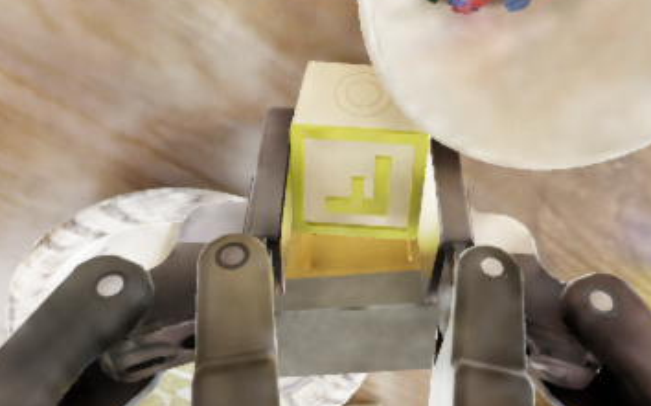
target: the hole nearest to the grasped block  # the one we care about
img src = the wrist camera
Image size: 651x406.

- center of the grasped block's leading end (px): (358,194)
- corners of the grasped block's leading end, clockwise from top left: (308,154), (413,162), (417,241), (291,233)
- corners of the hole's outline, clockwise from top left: (307,191), (404,185), (411,261), (297,269)
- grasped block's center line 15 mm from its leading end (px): (361,145)
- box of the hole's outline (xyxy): [297, 185, 411, 269]
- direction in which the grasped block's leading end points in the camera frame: [-0.07, 0.85, 0.52]
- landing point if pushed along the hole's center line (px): (364,251)
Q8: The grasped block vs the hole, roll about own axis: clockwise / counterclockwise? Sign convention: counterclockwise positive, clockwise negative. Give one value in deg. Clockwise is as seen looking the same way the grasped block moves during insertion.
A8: -2
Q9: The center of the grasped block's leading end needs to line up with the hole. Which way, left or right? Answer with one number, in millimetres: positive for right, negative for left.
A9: -1.7
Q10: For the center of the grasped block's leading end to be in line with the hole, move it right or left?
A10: left
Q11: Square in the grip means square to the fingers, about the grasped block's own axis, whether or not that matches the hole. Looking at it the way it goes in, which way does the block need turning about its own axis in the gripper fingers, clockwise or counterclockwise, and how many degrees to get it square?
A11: 3° counterclockwise
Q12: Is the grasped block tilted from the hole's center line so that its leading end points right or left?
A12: left
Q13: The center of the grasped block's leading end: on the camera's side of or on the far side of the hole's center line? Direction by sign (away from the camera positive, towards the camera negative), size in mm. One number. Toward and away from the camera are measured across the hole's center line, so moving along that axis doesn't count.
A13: -11.2
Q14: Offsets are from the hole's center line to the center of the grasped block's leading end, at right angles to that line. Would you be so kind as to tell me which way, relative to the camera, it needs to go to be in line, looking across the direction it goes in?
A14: Away from the camera
